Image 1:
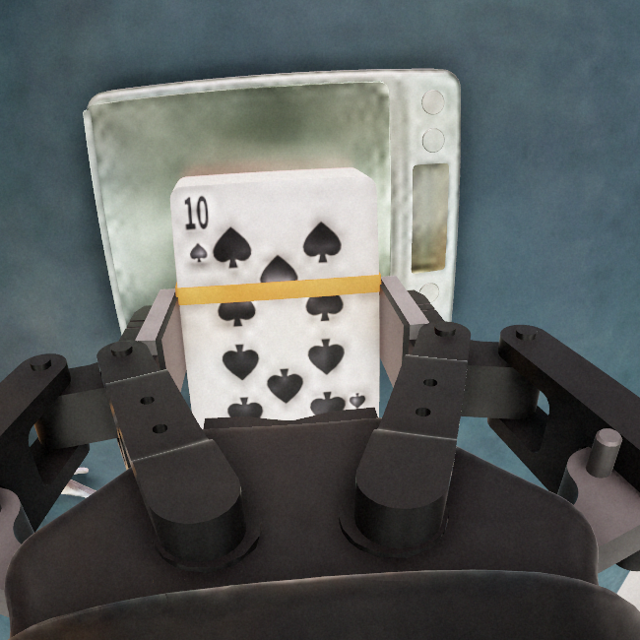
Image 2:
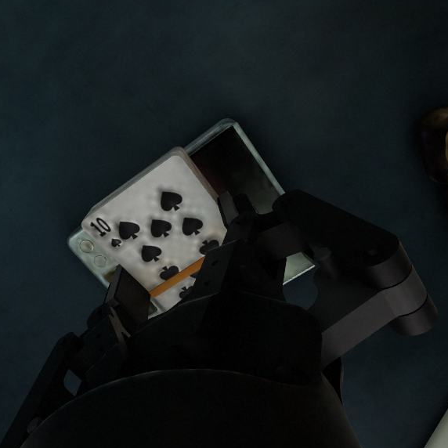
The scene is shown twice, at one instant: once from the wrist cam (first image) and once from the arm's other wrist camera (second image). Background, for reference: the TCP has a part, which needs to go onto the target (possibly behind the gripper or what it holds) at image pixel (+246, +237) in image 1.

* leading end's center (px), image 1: (276, 307)
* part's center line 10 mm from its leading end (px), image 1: (277, 317)
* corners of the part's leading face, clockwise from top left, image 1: (173, 177), (363, 166), (368, 419), (198, 430)
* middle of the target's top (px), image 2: (212, 241)
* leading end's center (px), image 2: (182, 235)
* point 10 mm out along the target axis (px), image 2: (213, 248)
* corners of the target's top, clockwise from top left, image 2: (97, 225), (236, 122), (326, 257), (193, 335)
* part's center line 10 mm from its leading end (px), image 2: (184, 245)
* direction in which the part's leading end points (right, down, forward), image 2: [-0.09, -0.48, 0.87]
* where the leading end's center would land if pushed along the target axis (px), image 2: (183, 224)
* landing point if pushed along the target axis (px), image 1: (274, 286)

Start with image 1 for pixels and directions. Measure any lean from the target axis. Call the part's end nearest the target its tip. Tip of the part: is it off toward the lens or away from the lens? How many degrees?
Away from the lens, 11°

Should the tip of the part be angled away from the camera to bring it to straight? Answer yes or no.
no

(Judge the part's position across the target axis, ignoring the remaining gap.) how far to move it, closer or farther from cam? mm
closer, 18.3 mm

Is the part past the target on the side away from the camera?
Yes

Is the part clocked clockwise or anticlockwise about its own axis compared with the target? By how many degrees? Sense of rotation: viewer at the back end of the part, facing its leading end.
1° clockwise

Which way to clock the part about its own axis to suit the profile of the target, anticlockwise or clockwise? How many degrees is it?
1° anticlockwise

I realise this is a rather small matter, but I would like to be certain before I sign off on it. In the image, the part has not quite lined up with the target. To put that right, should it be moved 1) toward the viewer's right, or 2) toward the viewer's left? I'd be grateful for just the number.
2

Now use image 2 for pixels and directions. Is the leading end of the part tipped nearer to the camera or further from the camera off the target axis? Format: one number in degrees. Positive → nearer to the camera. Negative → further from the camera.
9

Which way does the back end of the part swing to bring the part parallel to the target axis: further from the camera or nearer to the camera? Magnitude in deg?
9° nearer

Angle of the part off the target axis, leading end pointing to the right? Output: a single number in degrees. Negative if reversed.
-7

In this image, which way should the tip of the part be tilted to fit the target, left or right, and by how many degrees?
Right, 7 degrees
